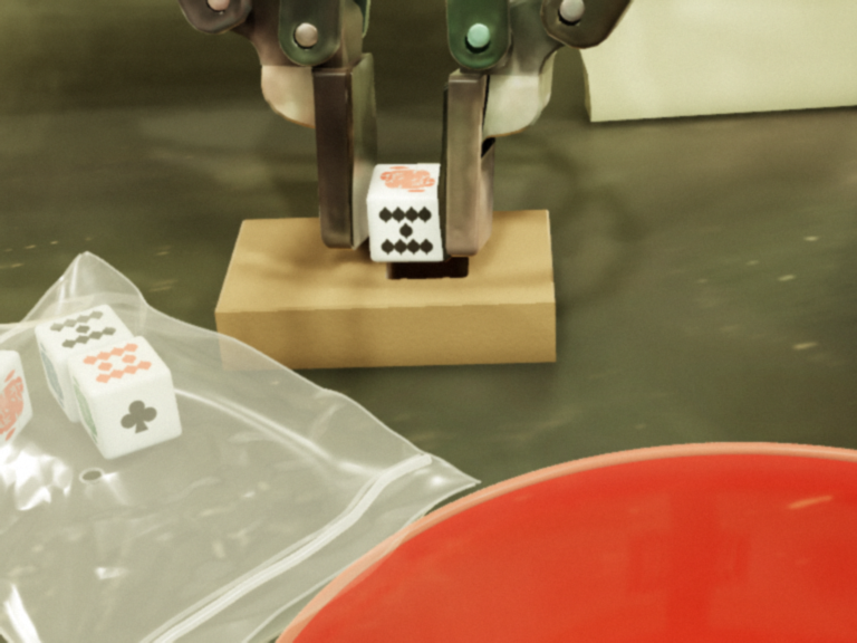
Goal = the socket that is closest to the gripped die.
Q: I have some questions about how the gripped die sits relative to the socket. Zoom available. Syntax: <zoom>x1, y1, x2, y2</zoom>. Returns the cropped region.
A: <zoom>300, 100, 530, 330</zoom>
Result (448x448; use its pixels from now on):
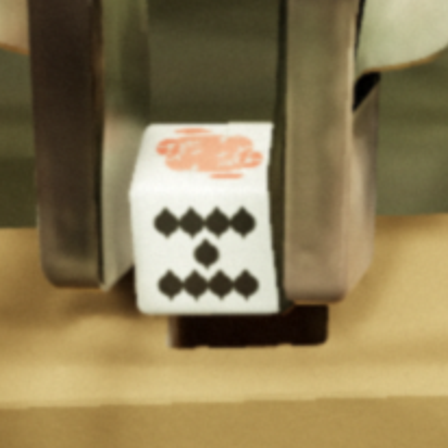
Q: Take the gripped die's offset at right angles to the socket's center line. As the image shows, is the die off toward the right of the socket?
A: No
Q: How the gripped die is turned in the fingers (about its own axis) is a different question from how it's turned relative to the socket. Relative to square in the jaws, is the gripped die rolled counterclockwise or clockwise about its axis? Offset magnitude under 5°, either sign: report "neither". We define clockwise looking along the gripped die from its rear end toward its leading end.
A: counterclockwise
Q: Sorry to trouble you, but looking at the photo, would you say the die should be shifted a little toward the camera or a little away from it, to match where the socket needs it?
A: toward
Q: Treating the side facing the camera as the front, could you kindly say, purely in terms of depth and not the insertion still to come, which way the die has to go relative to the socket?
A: Toward the front
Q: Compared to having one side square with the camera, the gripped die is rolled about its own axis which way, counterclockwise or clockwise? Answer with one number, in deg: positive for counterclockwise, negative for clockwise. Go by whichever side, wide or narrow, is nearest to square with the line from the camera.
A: -7
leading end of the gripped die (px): (216, 281)
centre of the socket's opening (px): (248, 308)
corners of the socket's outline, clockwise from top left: (174, 273), (329, 268), (327, 345), (164, 350)
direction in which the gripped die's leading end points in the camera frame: [0.06, 0.85, 0.53]
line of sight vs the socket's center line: 62°
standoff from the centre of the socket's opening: 0.8 mm
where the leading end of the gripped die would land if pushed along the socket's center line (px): (217, 288)
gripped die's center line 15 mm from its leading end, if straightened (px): (207, 158)
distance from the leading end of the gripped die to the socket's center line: 6.1 mm
